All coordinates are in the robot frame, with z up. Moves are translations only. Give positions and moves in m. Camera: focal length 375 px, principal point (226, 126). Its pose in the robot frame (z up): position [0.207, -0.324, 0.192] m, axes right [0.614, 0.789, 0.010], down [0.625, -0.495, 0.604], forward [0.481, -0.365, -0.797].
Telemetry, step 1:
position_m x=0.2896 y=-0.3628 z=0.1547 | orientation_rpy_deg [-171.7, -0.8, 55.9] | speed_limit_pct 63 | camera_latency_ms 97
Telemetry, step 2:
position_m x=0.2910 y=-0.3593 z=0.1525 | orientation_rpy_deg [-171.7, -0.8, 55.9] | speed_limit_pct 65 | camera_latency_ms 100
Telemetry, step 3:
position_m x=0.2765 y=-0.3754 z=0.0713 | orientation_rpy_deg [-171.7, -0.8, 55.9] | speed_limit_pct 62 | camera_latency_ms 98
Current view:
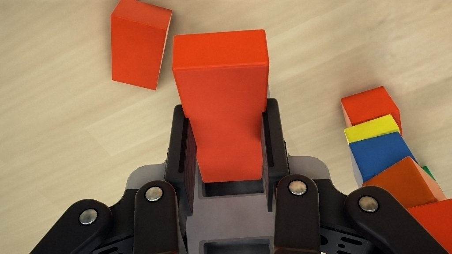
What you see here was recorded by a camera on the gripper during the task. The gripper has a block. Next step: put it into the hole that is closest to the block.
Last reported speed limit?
62%
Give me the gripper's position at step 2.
x=0.2910 y=-0.3593 z=0.1525
